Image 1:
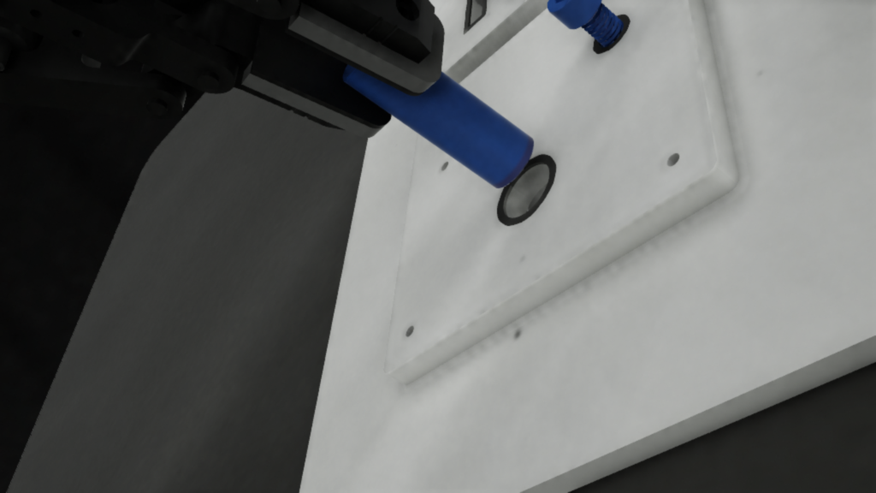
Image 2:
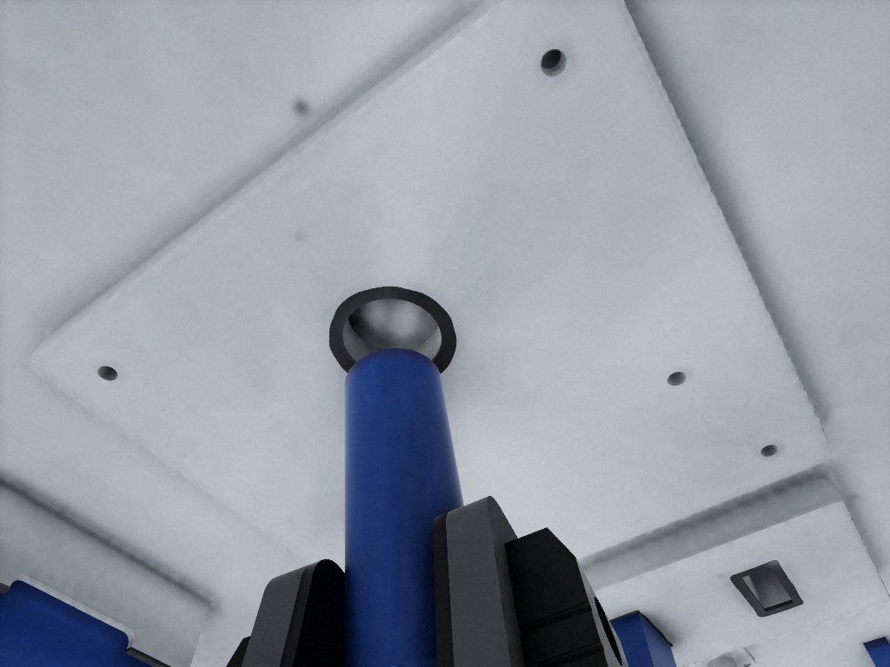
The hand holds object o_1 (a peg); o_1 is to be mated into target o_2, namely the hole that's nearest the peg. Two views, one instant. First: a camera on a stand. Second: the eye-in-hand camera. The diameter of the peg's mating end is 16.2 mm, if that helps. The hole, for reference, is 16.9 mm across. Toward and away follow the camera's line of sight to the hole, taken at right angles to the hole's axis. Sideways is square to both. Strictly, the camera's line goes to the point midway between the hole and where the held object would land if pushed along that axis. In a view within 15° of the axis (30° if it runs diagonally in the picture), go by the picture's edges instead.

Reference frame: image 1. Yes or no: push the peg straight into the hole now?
No. Swing the peg's tail end 7° to the near side, pivoting on its leading end. Move the peg 4 mm toward the bottom of the picture and 2 mm to the near side. Then slide it straight in.
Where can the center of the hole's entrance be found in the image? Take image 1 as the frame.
(525, 189)
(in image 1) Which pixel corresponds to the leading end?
(514, 163)
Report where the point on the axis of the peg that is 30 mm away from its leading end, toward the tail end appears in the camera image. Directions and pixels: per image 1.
(424, 98)
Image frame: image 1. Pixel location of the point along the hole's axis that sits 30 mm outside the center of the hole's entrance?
(441, 128)
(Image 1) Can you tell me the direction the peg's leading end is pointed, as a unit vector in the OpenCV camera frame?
[0.78, 0.52, 0.34]
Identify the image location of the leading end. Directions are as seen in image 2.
(393, 383)
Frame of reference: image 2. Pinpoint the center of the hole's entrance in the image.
(391, 340)
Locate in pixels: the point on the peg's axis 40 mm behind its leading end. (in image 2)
(415, 612)
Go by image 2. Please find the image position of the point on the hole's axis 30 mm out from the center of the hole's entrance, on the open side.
(380, 475)
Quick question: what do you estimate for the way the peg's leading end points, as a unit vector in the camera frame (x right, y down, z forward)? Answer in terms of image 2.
[-0.13, -0.62, 0.78]
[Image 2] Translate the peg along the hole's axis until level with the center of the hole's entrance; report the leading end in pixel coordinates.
(394, 359)
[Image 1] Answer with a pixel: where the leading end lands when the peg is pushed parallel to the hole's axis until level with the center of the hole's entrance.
(531, 176)
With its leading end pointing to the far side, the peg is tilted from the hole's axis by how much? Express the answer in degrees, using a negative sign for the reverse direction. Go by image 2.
-1
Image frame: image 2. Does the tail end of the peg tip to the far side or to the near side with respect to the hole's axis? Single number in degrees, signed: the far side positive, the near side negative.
1
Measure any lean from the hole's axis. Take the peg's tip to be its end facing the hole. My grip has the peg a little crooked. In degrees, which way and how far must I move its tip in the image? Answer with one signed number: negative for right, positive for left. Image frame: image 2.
-7°
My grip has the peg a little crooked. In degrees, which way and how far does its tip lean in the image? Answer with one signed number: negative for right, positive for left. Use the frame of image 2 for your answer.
7°
